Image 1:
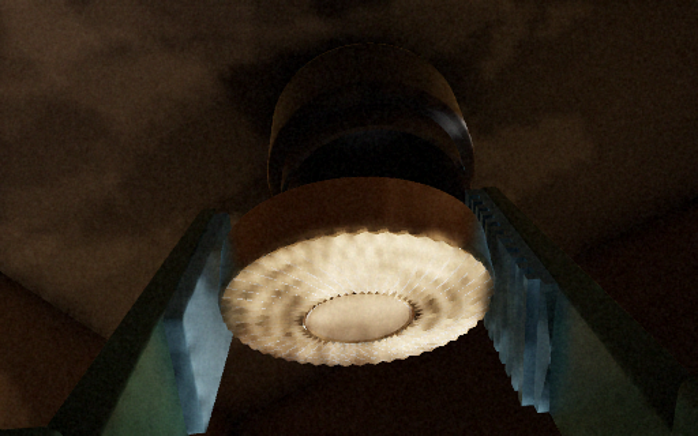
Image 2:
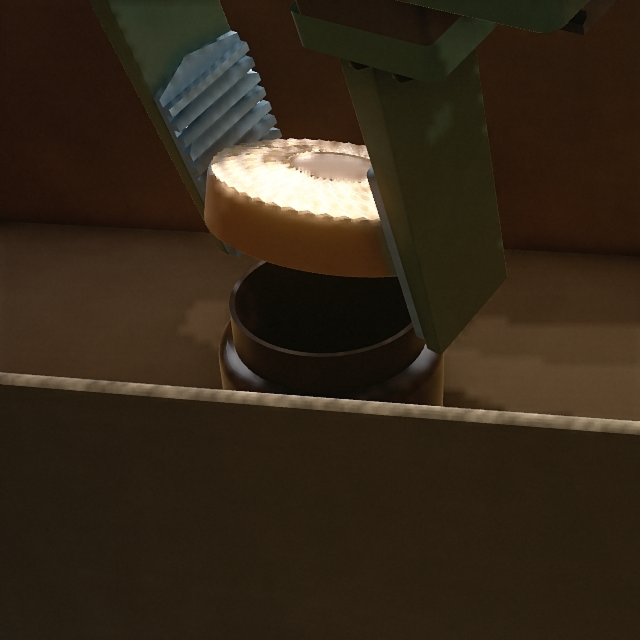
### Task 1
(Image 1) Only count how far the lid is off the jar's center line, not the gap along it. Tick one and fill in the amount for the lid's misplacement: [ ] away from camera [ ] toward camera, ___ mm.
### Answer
Toward camera, 4 mm
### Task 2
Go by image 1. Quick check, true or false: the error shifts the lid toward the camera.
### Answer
True
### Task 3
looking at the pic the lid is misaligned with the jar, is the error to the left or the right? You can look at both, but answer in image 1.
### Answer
to the left
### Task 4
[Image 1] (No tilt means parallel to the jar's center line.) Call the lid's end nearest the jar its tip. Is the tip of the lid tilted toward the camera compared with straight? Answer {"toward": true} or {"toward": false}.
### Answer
{"toward": true}
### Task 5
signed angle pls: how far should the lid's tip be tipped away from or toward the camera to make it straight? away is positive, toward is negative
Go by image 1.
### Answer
+15°
